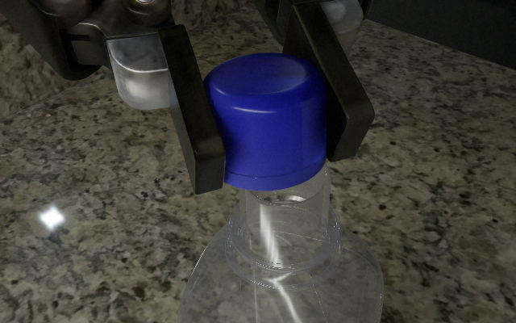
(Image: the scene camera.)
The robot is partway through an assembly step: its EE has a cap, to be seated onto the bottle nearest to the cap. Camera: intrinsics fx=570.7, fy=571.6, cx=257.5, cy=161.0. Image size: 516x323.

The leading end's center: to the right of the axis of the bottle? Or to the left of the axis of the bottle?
left
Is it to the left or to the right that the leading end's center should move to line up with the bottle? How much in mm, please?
right, 4.6 mm
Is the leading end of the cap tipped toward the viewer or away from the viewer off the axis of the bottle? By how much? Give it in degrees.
toward, 5°
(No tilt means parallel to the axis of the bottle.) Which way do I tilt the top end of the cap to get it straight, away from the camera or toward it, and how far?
Toward the camera, 5 degrees
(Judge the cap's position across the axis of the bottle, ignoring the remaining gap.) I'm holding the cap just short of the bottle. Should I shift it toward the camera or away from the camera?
I should shift it away from the camera.
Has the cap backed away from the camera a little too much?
No
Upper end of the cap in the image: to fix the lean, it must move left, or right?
right
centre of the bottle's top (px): (284, 175)
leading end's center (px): (267, 155)
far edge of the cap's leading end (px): (267, 125)
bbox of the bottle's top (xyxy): [238, 147, 330, 207]
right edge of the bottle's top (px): (331, 175)
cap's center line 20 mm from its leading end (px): (263, 86)
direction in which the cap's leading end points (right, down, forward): [0.06, 0.82, 0.56]
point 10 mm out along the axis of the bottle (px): (284, 146)
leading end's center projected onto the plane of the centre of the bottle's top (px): (267, 179)
